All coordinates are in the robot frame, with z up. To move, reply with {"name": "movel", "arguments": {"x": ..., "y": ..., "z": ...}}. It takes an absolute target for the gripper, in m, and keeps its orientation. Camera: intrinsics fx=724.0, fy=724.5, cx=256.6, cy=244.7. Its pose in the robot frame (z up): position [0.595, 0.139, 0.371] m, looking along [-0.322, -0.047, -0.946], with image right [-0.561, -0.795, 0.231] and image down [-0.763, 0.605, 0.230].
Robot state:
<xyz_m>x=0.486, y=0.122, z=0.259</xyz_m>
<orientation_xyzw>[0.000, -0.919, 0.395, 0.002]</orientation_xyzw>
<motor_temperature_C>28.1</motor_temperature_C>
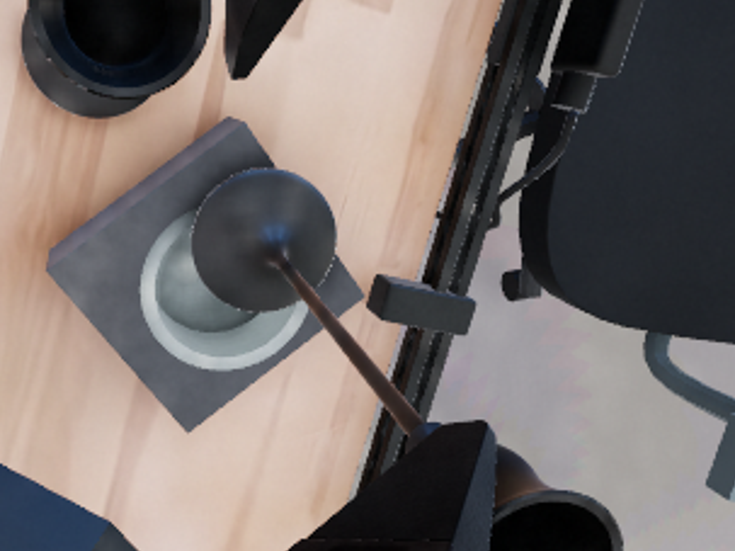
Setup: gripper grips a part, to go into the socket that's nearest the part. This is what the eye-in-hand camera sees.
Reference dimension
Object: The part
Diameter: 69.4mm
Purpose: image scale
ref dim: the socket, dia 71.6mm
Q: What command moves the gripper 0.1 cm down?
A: {"name": "movel", "arguments": {"x": 0.486, "y": 0.122, "z": 0.258}}
